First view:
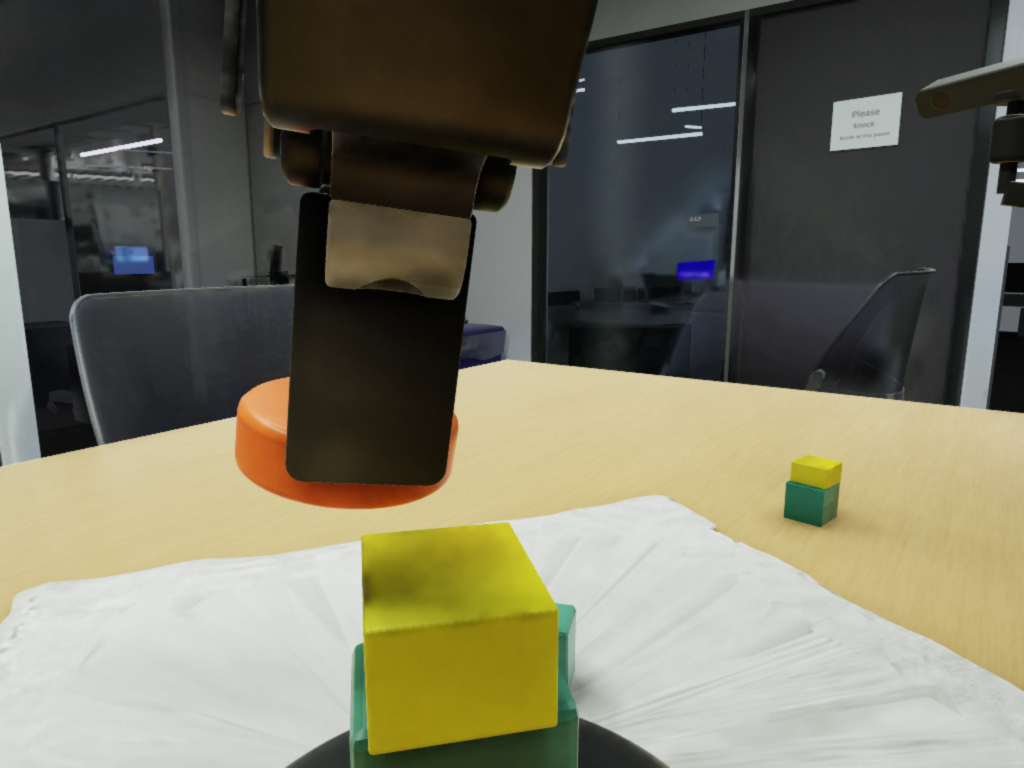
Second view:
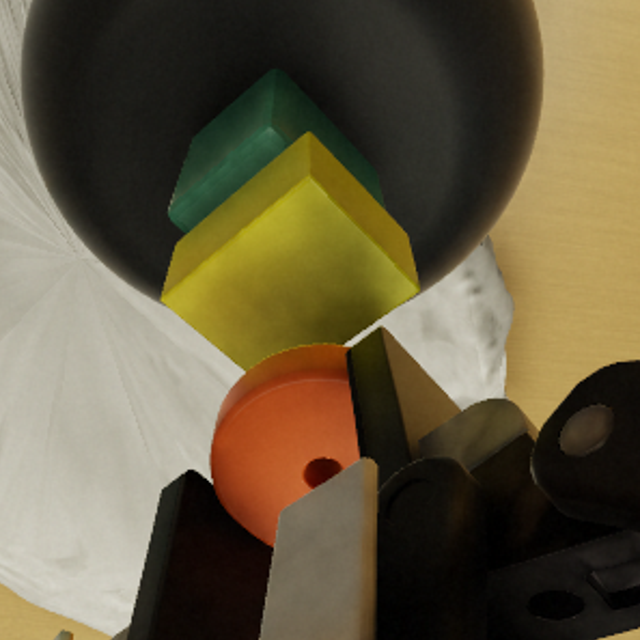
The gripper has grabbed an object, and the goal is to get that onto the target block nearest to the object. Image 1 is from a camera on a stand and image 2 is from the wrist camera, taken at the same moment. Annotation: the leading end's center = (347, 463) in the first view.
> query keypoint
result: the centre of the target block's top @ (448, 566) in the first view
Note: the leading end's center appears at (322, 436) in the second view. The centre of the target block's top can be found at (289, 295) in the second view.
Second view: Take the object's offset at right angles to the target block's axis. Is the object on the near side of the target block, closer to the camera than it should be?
No

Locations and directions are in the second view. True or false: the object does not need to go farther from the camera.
True

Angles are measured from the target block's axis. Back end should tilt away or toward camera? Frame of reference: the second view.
away

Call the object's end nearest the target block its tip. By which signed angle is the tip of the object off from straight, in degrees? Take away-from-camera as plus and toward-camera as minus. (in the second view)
+10°

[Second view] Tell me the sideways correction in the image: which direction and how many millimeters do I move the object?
Left, 5.7 mm

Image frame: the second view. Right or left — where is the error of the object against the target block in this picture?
Right
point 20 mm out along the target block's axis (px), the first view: (446, 454)
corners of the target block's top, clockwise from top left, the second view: (157, 300), (309, 173), (423, 291), (272, 397)
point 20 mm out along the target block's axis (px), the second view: (286, 368)
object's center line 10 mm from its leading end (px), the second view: (323, 471)
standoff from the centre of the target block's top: 17.4 mm
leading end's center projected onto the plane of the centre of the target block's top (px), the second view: (321, 371)
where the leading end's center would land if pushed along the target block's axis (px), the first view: (351, 558)

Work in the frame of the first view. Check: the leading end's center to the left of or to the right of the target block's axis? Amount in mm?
16.6 mm left

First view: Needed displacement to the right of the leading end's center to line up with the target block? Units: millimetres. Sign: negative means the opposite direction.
16.6

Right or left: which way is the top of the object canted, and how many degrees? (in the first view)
Right, 8 degrees

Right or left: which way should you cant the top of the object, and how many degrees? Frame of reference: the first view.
Left, 8 degrees
